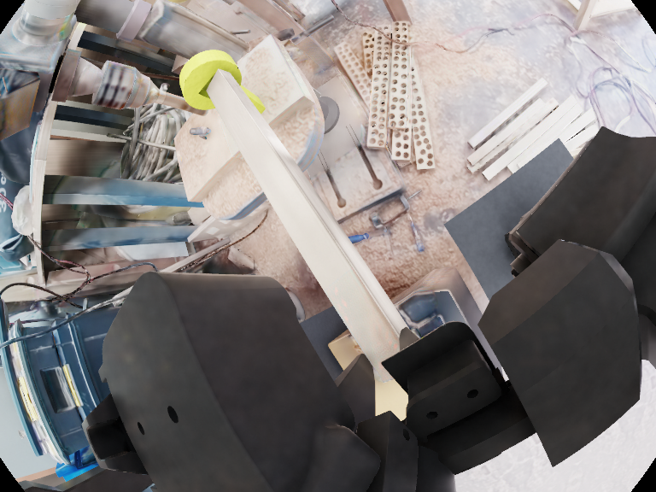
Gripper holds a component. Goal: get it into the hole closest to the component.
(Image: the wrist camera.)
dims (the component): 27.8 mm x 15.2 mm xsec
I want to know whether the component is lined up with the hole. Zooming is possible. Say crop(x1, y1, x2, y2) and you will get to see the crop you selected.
crop(160, 50, 280, 170)
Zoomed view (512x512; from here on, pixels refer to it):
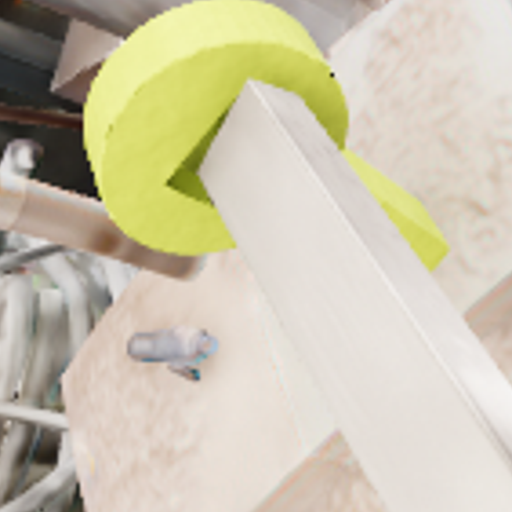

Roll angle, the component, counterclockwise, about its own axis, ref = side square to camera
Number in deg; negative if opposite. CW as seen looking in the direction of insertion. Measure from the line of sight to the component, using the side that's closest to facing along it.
34.3

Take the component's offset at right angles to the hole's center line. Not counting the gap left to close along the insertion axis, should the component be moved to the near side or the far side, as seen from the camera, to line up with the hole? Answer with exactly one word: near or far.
far

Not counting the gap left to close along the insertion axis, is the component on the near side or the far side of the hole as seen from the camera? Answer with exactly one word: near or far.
near

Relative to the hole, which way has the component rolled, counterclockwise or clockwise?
counterclockwise

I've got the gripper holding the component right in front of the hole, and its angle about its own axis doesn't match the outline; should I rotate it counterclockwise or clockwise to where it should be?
Rotate it 11.1° clockwise.

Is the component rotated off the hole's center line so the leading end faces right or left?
left

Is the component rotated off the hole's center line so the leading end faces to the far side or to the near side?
far side

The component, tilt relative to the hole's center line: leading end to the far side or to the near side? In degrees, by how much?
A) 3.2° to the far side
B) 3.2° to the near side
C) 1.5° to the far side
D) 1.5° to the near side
A
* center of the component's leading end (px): [246, 133]
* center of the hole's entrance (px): [225, 152]
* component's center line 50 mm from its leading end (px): [309, 231]
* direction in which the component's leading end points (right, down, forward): [-0.53, -0.81, 0.26]
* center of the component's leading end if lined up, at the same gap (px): [230, 162]
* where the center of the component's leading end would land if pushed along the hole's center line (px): [242, 123]
